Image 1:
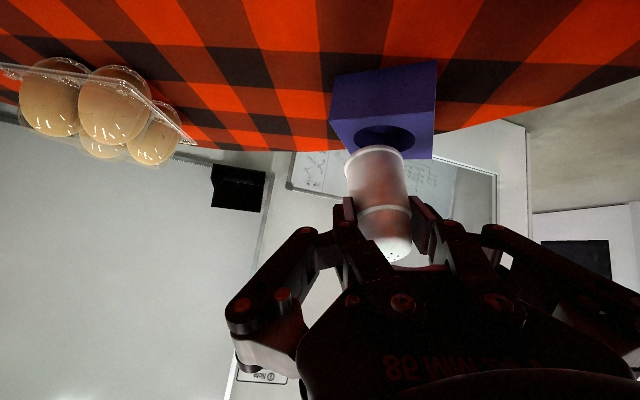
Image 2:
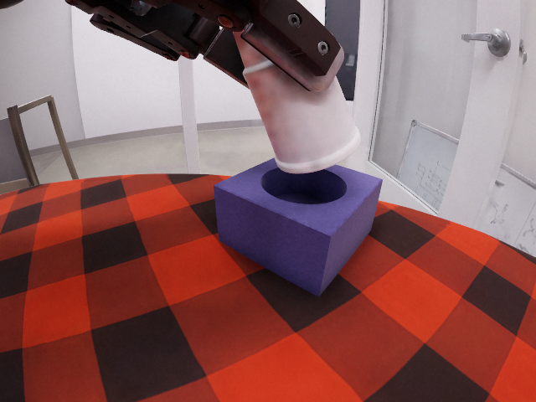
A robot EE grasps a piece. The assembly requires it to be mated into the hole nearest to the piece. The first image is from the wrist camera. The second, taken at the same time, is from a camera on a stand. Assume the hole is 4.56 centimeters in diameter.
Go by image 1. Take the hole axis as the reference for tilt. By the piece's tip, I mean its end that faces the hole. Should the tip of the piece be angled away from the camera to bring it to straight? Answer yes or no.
no
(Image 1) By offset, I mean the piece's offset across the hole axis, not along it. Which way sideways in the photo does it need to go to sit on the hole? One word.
right
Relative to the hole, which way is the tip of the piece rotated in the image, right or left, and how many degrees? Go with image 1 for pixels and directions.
Left, 12 degrees
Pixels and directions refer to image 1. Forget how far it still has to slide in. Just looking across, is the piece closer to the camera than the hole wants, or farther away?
farther away
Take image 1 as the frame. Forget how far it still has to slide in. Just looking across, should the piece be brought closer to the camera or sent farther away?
closer
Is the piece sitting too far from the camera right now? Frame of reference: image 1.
Yes
